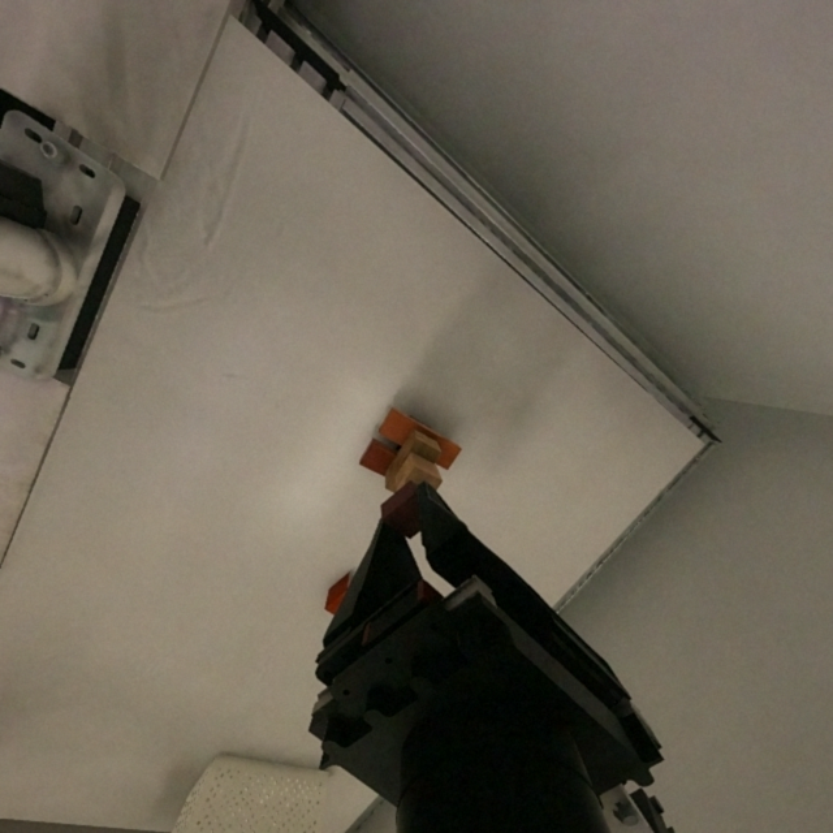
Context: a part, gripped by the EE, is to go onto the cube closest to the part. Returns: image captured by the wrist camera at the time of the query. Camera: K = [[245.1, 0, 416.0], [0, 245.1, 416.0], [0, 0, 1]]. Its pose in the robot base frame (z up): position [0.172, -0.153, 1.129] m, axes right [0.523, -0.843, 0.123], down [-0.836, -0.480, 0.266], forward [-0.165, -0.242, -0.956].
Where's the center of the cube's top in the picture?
(420, 487)
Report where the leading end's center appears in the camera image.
(408, 502)
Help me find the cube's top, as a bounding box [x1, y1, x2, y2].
[395, 466, 443, 508]
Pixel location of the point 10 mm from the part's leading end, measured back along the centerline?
(410, 512)
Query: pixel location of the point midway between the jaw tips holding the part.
(416, 512)
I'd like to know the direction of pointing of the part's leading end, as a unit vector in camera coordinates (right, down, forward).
[-0.18, -0.39, 0.90]
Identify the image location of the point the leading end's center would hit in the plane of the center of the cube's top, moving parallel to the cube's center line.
(405, 482)
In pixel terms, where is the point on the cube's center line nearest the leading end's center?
(425, 508)
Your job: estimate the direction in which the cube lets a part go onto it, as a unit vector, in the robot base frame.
[0.00, 0.00, -1.00]
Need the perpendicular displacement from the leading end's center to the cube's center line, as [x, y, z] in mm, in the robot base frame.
[1.4, -13.3, 0.0]
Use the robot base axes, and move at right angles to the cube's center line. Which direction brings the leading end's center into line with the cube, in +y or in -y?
-y
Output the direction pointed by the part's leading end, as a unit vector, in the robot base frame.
[0.08, 0.12, -0.99]
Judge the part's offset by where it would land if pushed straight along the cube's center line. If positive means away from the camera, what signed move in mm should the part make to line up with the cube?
+7.8 mm
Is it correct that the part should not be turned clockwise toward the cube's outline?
Yes
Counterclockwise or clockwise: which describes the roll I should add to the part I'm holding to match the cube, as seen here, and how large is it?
Counterclockwise, 16°.
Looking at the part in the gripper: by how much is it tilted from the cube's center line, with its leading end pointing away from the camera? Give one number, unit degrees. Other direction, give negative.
-8
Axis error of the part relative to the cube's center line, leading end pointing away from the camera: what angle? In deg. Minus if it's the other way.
-8
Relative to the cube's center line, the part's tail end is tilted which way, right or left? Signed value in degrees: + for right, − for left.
2
